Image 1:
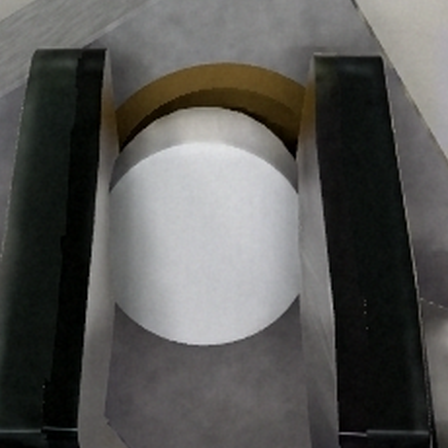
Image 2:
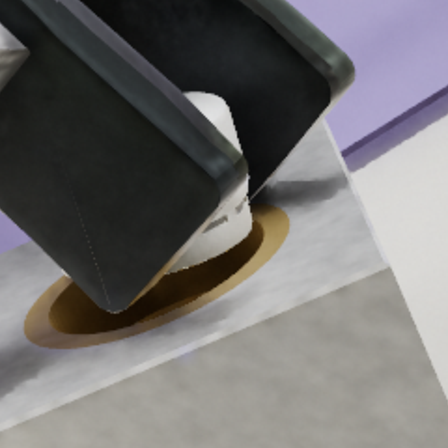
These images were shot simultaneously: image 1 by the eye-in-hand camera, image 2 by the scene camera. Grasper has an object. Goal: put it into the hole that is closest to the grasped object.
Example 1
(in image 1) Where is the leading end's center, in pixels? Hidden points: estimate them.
(206, 197)
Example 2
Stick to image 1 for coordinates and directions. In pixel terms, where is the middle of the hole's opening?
(219, 190)
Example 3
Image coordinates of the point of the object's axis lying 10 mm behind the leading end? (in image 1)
(204, 233)
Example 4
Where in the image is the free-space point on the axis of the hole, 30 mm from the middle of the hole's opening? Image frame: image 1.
(256, 353)
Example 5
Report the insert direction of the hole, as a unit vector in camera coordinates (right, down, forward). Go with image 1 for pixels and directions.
[-0.11, -0.34, 0.93]
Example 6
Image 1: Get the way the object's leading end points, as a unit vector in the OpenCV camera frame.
[0.01, -0.22, 0.97]
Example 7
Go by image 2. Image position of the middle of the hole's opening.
(155, 274)
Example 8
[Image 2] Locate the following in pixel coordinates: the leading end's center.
(156, 246)
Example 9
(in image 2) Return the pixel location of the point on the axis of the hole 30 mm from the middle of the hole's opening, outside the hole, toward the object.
(43, 22)
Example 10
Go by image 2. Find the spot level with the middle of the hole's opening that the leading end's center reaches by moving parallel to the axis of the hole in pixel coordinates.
(165, 266)
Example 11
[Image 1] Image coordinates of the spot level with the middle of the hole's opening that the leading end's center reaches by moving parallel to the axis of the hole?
(204, 187)
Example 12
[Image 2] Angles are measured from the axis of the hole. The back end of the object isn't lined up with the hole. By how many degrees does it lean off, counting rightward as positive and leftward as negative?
+10°
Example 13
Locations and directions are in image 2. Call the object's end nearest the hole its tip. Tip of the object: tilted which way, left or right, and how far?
10° to the left
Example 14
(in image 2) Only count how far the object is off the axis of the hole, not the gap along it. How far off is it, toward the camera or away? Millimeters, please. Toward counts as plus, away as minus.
-1 mm
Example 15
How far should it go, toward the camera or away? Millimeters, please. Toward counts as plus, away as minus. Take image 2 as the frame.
+1 mm
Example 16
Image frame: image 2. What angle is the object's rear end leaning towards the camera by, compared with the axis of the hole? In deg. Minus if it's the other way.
-1
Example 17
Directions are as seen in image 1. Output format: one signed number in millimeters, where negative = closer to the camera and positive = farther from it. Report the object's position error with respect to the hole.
-1
